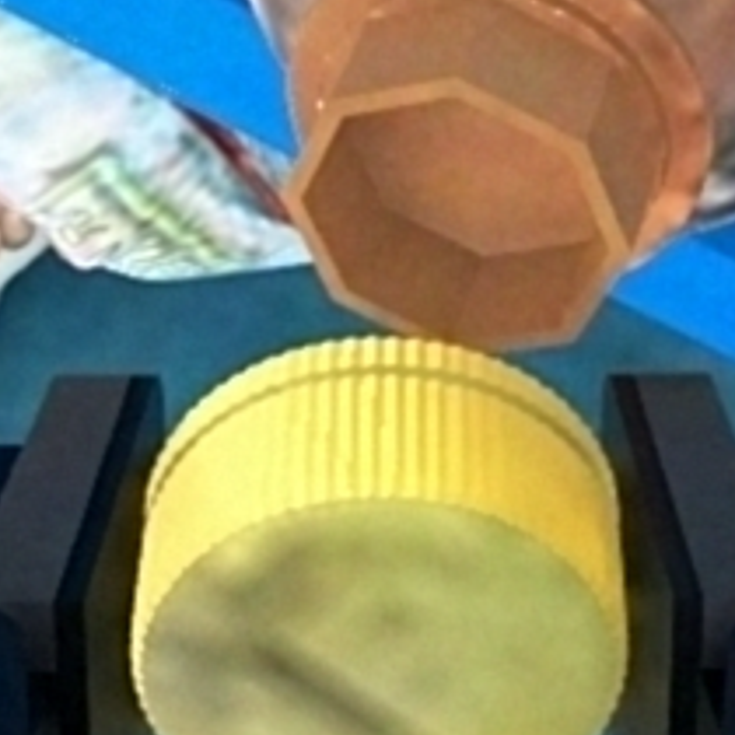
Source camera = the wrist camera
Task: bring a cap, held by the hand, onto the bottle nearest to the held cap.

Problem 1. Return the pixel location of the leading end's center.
[382, 524]
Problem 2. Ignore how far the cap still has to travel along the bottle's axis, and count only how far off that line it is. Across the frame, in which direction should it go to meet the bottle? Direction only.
left
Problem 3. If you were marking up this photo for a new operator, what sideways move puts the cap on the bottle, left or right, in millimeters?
Left, 3 mm
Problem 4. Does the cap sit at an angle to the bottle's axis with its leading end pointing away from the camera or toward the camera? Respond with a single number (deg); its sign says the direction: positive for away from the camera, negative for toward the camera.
9.6
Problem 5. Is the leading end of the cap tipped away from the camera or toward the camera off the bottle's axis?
away
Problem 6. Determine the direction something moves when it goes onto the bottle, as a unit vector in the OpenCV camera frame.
[0.26, -0.63, 0.73]
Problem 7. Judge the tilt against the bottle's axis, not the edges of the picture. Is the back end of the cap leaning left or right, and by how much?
Right, 13.7°
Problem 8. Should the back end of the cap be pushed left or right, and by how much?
Left, 13.7°
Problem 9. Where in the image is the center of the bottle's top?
[451, 225]
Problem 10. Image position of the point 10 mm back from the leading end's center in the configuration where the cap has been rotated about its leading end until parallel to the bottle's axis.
[338, 640]
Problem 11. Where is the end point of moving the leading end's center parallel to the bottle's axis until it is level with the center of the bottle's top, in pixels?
[467, 302]
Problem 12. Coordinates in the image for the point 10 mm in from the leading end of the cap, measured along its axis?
[382, 633]
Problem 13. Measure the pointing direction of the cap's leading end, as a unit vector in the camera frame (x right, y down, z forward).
[-0.01, -0.58, 0.82]
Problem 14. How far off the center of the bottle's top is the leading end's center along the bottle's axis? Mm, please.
22 mm
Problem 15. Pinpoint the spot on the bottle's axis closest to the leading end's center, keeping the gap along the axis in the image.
[363, 445]
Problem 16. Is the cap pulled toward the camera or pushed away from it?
pushed
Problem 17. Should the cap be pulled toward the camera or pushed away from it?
pulled
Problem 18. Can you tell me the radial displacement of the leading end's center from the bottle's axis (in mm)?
7 mm
